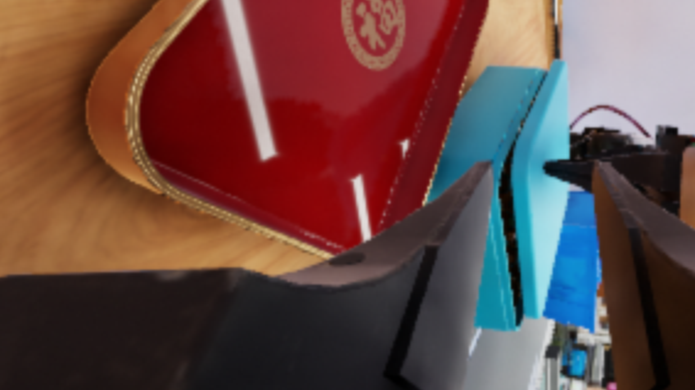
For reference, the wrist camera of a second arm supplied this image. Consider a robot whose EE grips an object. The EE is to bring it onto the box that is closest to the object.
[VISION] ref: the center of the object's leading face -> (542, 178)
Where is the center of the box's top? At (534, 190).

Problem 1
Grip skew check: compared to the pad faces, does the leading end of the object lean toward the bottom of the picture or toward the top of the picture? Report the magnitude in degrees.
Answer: Hard to tell from this view: somewhere between 37.0 deg up and 7.0 deg down. I'd look again from closer, or from another side.
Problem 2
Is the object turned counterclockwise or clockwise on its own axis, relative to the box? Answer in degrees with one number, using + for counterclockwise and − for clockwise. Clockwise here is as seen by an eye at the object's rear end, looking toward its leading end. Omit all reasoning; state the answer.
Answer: -1.8
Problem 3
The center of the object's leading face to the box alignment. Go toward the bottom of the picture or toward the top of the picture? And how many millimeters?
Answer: Unclear from this view: probably between 6.0 mm down and 16.0 mm down. A closer look or another angle would help.
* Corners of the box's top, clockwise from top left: (549, 62), (554, 195), (516, 341), (495, 179)
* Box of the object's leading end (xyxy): [508, 52, 559, 329]
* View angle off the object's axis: 79.8 deg
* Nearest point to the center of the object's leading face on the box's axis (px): (539, 190)
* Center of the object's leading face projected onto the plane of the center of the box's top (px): (537, 177)
